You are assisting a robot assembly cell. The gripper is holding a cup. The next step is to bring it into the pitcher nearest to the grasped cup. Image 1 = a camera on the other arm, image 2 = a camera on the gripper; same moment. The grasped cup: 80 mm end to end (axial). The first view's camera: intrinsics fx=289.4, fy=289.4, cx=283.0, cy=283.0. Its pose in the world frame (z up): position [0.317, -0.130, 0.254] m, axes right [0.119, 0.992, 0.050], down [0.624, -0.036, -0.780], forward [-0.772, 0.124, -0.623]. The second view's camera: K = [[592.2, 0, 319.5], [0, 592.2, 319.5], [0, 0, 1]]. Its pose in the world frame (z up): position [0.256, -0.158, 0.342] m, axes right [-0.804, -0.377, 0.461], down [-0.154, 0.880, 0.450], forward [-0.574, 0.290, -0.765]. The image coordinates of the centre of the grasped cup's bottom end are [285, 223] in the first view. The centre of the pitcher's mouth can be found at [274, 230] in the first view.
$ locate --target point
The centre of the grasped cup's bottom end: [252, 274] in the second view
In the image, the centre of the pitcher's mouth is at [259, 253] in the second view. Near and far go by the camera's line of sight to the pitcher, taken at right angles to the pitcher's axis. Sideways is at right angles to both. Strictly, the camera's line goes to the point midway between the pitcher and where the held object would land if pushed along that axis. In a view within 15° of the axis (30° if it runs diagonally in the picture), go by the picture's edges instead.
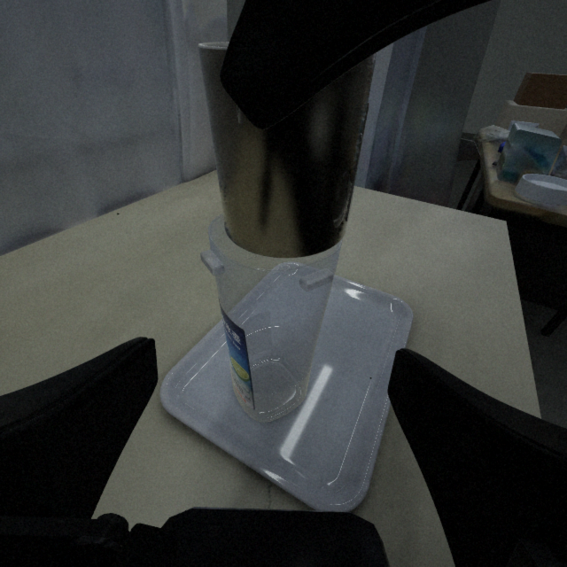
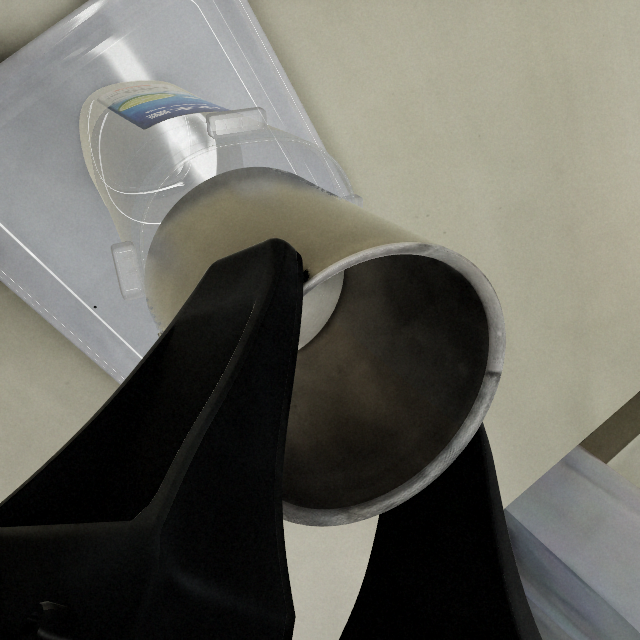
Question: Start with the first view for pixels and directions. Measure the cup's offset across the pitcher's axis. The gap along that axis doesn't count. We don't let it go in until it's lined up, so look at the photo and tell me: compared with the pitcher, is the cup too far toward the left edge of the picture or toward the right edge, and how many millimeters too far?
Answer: Toward the right edge, 6 mm
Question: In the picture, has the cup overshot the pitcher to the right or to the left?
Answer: It has overshot to the right.
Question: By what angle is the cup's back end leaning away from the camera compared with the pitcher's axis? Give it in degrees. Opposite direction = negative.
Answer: -3
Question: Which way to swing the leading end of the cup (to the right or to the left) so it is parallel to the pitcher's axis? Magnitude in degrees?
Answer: left, 3°
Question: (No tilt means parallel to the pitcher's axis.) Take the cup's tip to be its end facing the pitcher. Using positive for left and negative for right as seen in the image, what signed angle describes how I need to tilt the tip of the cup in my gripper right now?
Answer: 3°
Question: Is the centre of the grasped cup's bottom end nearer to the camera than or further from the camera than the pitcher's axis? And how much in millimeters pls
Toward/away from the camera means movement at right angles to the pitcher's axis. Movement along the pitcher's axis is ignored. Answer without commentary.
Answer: nearer, 2 mm
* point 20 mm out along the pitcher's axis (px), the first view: [275, 198]
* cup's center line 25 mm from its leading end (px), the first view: [286, 180]
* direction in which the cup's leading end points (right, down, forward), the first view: [-0.01, 0.75, 0.66]
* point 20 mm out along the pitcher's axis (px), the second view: [284, 276]
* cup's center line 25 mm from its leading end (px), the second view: [282, 302]
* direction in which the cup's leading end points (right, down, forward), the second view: [-0.44, -0.40, 0.80]
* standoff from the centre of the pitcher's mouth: 6 mm
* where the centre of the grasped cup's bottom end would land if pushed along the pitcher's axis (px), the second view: [245, 266]
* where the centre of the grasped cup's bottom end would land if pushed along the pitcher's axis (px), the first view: [285, 232]
